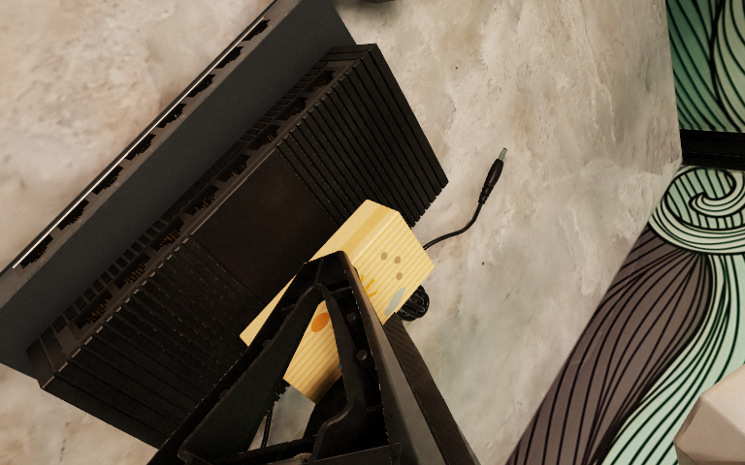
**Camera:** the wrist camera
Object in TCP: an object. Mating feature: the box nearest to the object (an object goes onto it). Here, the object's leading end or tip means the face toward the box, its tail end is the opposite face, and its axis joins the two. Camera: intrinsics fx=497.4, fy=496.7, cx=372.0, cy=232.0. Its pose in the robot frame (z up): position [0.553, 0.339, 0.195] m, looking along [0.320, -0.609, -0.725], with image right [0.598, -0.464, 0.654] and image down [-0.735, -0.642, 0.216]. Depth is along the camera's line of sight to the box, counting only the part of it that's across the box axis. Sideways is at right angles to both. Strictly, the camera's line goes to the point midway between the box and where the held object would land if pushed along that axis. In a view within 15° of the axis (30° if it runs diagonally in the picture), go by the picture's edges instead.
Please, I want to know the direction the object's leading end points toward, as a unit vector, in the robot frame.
[0.09, 0.00, -1.00]
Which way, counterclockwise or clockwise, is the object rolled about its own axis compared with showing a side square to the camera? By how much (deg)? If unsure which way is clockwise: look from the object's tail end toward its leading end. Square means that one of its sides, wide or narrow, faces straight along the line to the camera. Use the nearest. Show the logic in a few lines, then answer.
Across its leading end, its midline runs from [266, 358] to [386, 226]
Square to the camera, that would run from [276, 364] to [379, 217]
So it's rolled about 9° clockwise
=> clockwise, 9°
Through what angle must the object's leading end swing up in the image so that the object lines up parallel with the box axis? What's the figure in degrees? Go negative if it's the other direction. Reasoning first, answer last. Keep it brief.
Leading end at [329, 289]
10 mm back along its center line: [345, 301]
If it were straight, that would be at [347, 298]
The difference has a component of 2.9 px down in the image
At about 3.22 px/mm, that's 2.9 / 3.22 = 0.9 mm
Its tail end leans asin(0.9 / 10) = 5° that way, so its leading end points up in the image
=> -5
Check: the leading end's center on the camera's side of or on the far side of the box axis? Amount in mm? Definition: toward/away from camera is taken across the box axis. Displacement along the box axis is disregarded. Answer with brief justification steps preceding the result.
Leading end at [329, 289], box at [298, 259]
Gap along the axis ≈ 11.1 mm
Pushed straight on, it lands at [310, 279]
Its miss has a component of 19.6 px away from the camera
Scale that way ≈ 2.33 px/mm
Offset = 19.6 / 2.33 = 8.4 mm
=> far side, 8.4 mm
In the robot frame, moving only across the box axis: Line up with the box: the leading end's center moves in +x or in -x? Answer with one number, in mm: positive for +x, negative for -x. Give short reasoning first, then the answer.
Move down in the image ≈ -4.5 mm, along [-0.96, -0.29, 0.00]
Move away from the camera ≈ -8.4 mm, along [0.29, -0.96, 0.00]
x: -4.5 × -0.96 + -8.4 × 0.29 = 1.9 mm
=> 1.9
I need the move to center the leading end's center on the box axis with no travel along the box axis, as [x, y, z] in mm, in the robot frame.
[1.9, 9.4, 0.0]
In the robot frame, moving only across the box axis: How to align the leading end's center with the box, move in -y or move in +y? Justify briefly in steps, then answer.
Move down in the image ≈ -4.5 mm, along [-0.96, -0.29, 0.00]
Move away from the camera ≈ -8.4 mm, along [0.29, -0.96, 0.00]
y: -4.5 × -0.29 + -8.4 × -0.96 = 9.4 mm
=> +y
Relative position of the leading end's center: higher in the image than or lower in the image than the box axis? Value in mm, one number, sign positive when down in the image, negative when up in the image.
4.5
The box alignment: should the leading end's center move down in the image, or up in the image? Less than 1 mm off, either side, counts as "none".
up
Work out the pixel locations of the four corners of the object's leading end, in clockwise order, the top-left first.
[366, 197], [404, 251], [292, 378], [237, 335]
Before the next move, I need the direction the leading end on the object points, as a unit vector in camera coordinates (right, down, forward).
[-0.59, -0.28, 0.75]
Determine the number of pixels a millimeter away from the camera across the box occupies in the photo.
2.4
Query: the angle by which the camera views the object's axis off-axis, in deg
40°
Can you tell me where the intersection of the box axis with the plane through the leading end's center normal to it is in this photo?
[317, 268]
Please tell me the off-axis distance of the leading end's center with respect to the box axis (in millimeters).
9.6 mm
